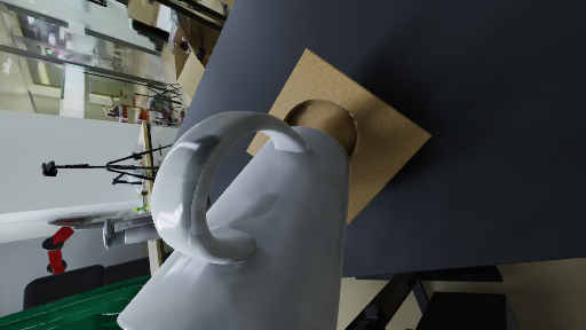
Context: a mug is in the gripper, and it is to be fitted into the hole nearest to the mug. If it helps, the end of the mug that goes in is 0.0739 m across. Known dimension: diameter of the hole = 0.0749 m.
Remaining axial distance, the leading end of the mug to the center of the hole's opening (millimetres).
Hard to tell when looking along the axis: about 27 to 47 mm. A look from the side would help.
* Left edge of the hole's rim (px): (279, 139)
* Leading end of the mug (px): (306, 163)
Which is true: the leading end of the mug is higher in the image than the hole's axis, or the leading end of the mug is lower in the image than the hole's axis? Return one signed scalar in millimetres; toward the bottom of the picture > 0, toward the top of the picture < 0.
+15.3
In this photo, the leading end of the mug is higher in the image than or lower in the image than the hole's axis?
Lower
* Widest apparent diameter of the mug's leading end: 87 px
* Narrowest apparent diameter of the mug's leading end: 63 px
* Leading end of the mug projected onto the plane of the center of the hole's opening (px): (310, 155)
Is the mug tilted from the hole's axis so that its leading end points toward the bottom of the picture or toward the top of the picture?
Up
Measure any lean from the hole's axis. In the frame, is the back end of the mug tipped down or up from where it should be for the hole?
down
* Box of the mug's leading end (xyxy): [267, 125, 351, 192]
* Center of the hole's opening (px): (317, 140)
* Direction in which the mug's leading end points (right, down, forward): [0.32, -0.64, 0.70]
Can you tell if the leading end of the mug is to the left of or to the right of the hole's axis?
Left
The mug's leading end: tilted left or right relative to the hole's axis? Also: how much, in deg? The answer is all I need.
Right, 8°
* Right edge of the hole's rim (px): (359, 141)
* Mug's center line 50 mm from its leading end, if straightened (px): (294, 184)
